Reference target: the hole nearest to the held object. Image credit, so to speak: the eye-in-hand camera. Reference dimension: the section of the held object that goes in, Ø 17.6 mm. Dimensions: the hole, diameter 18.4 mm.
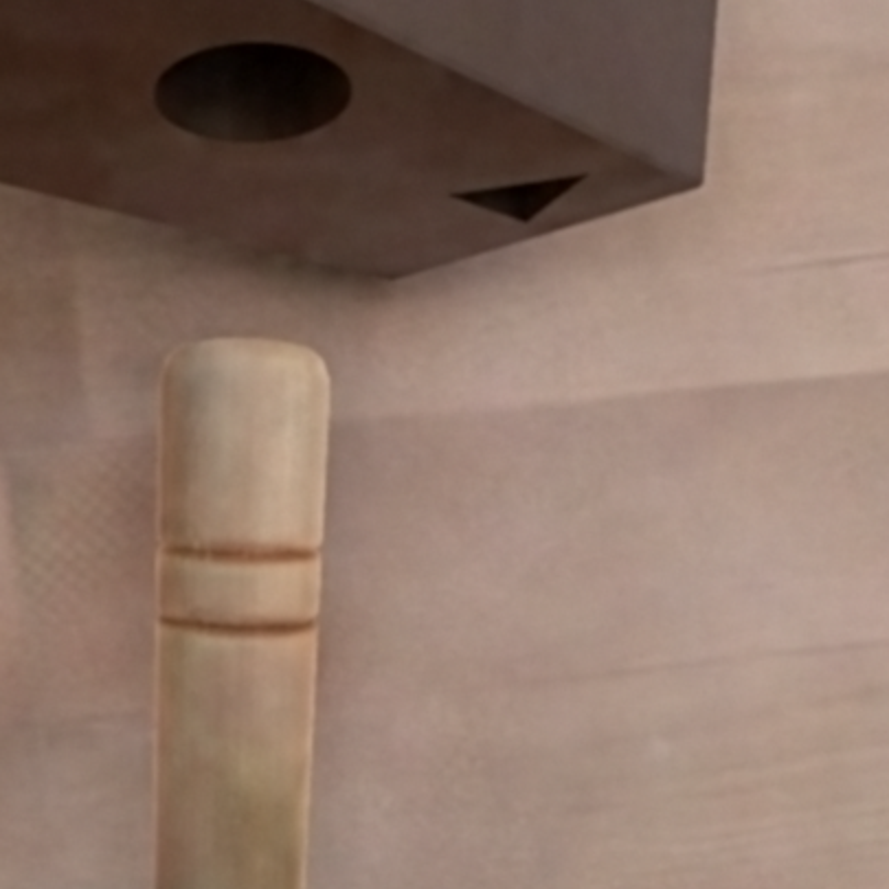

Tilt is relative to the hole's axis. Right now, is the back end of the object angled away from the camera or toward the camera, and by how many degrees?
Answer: Away from the camera, 5 degrees
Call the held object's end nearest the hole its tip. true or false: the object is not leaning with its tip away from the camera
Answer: true
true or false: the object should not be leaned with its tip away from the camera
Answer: false
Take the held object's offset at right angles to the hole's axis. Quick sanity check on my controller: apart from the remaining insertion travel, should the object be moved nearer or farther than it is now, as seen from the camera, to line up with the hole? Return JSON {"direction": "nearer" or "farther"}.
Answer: {"direction": "nearer"}
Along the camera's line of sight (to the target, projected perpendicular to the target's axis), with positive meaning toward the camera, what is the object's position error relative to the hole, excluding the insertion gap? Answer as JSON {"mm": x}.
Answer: {"mm": -4.4}
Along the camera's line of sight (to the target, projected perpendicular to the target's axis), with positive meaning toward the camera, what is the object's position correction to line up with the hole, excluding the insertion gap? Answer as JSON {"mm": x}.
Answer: {"mm": 4.4}
